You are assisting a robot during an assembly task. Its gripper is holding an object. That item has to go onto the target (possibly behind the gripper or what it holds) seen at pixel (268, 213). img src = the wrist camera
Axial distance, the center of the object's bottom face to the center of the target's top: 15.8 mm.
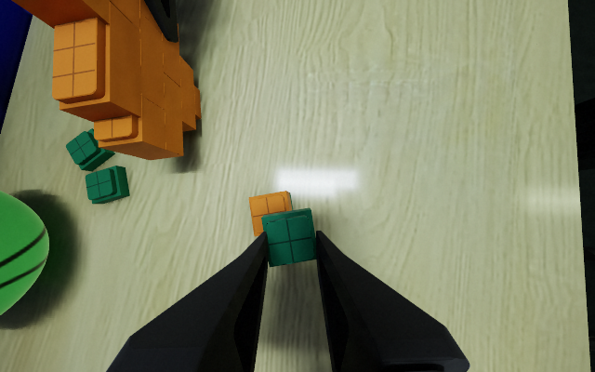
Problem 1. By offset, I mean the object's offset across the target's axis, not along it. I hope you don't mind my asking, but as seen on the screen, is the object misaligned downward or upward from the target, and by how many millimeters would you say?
Downward, 12.8 mm
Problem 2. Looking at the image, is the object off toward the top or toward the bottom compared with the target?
It's off toward the bottom of the image.
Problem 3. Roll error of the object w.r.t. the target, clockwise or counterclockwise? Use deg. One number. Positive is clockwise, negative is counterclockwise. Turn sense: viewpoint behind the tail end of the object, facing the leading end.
1.1
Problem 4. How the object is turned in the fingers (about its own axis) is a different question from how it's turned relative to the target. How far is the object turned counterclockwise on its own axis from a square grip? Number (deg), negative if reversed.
8.4
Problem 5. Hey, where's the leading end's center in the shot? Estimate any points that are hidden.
(290, 234)
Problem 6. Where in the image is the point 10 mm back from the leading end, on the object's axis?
(290, 238)
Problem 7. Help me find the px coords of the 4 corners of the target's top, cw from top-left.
(249, 199), (282, 193), (288, 228), (254, 234)
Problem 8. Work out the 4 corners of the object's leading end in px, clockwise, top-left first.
(263, 215), (309, 207), (317, 253), (271, 261)
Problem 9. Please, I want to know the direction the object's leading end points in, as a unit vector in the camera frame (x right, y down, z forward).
[-0.03, -0.01, 1.00]
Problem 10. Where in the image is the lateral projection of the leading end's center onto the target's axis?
(263, 215)
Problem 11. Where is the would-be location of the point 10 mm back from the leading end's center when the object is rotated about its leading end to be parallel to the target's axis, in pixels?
(288, 237)
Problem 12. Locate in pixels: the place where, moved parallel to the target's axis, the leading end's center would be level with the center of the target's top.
(292, 230)
